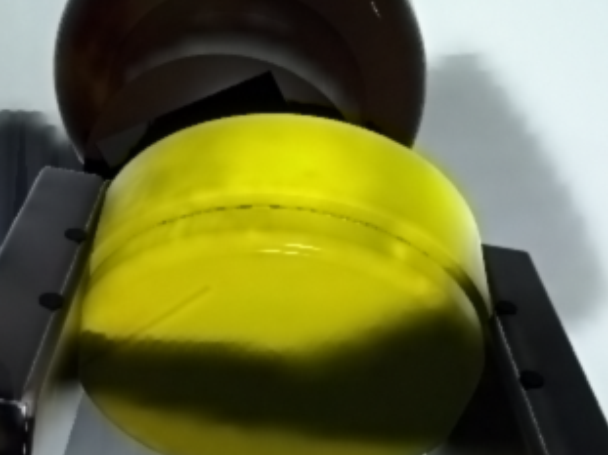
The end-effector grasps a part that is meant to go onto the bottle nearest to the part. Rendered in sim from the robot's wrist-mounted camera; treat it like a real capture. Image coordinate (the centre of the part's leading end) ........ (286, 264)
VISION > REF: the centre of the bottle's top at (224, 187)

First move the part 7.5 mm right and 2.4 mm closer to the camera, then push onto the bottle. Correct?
Not yet. That move goes the wrong way. Tilt the part's back end 14° closer to the camera, pivoting on its leading end. Shift the part 7.5 mm left and 2.4 mm closer to the camera. Then slide it straight on.
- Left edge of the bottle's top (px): (81, 172)
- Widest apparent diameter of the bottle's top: 286 px
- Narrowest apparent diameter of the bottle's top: 247 px
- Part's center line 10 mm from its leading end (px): (279, 340)
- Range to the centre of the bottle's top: 10.7 cm
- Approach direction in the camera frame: [0.02, -0.55, 0.84]
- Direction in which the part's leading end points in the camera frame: [0.07, -0.73, 0.68]
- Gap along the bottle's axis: 10.2 mm
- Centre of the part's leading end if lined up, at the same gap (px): (216, 237)
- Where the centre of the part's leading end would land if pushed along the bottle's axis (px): (289, 212)
